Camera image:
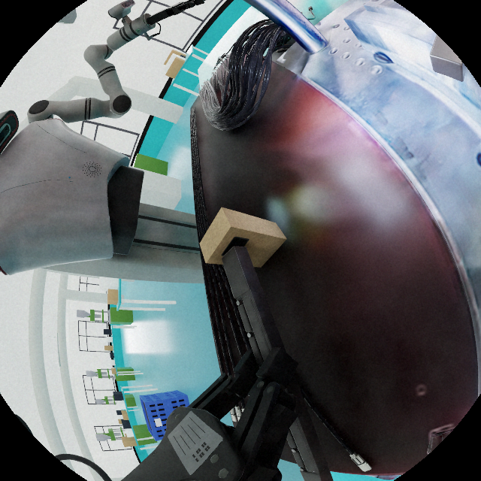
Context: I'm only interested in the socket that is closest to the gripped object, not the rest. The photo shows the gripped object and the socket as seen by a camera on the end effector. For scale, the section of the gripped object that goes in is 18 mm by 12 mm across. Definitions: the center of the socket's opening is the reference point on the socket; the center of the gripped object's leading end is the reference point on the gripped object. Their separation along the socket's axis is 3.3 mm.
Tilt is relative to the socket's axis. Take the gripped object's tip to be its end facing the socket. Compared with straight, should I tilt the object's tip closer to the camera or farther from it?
Farther from the camera.
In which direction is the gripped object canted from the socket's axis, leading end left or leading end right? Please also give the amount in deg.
Right, 5 degrees
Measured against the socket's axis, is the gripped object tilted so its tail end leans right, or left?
Left
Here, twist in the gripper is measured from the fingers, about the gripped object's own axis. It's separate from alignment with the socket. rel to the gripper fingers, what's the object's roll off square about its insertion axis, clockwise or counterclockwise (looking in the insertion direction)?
clockwise
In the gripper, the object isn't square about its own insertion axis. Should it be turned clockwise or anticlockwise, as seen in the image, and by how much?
anticlockwise, 6°
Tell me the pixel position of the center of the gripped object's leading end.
[233, 252]
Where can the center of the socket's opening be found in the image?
[235, 247]
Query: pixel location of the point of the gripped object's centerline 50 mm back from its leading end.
[256, 317]
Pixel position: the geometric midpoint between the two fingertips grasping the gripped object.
[271, 356]
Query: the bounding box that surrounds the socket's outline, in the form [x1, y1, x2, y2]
[222, 237, 248, 256]
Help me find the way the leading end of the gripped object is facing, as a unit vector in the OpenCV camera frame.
[-0.31, -0.84, 0.45]
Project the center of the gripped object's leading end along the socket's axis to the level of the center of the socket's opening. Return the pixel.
[231, 248]
